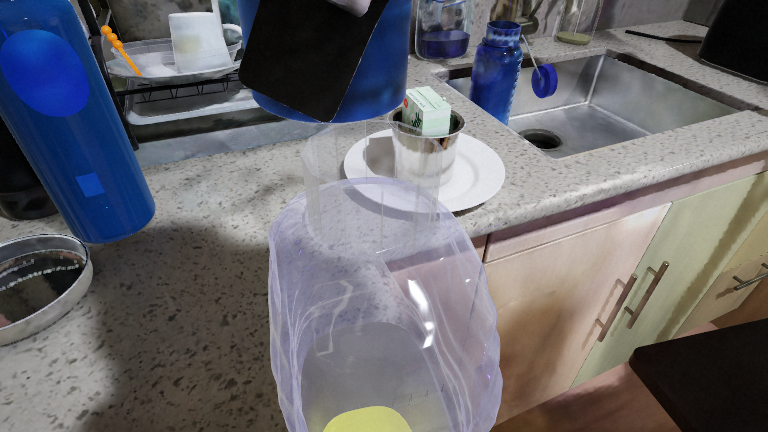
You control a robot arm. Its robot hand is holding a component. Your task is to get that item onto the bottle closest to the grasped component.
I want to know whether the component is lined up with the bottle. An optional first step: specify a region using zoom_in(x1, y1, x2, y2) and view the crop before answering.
zoom_in(170, 0, 490, 320)
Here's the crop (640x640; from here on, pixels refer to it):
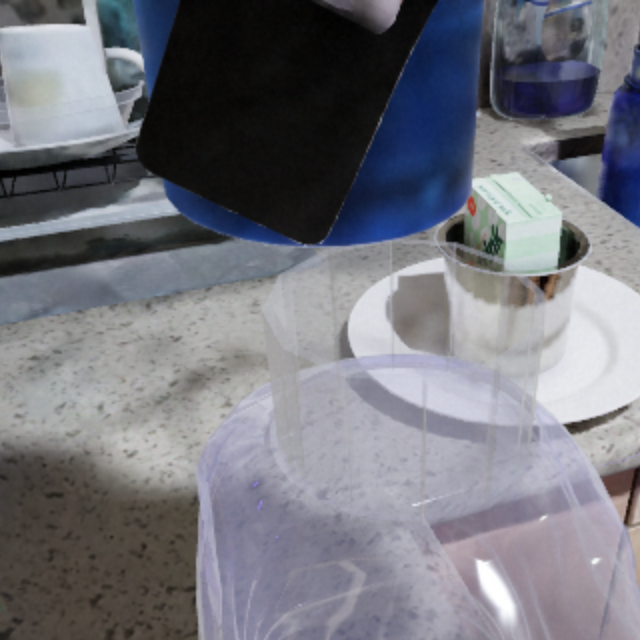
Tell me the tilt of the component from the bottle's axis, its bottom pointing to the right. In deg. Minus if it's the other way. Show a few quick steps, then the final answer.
Bottom at [321, 188]
10 mm back along its center line: [318, 114]
If it were straight, that would be at [317, 115]
The difference has a component of 1.0 px to the right
At about 7.62 px/mm, that's 1.0 / 7.62 = 0.1 mm
Its rear end leans asin(0.1 / 10) = 1° that way, so its bottom points to the left
So: -1
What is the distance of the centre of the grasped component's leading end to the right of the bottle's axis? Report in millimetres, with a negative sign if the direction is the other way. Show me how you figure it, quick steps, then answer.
Bottom at [321, 188], bottle at [406, 300]
Gap along the axis ≈ 7.0 mm
Pushed straight on, it lands at [324, 235]
Its miss has a component of 79.3 px to the left
Scale that way ≈ 7.36 px/mm
Offset = 79.3 / 7.36 = 10.8 mm
So: -10.8
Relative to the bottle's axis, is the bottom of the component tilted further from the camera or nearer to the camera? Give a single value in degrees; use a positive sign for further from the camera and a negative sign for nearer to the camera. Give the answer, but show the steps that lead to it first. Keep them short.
If it were straight, the component would be seen about 67° from end-on
It's seen about 69° from end-on
Its rear end leans 69 - 67 = 2° further from the camera, so its bottom points nearer to the camera
So: -2
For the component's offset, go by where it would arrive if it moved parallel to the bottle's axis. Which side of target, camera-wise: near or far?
Far.
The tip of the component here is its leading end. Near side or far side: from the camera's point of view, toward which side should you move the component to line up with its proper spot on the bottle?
Near side
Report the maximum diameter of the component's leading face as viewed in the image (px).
305
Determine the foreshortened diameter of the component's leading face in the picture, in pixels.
115
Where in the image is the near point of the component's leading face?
[317, 254]
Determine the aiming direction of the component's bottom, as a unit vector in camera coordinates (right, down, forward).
[-0.03, 0.79, 0.61]
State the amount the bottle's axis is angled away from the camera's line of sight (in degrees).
60
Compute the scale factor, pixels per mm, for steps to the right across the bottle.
7.8
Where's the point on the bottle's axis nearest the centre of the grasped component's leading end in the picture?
[406, 250]
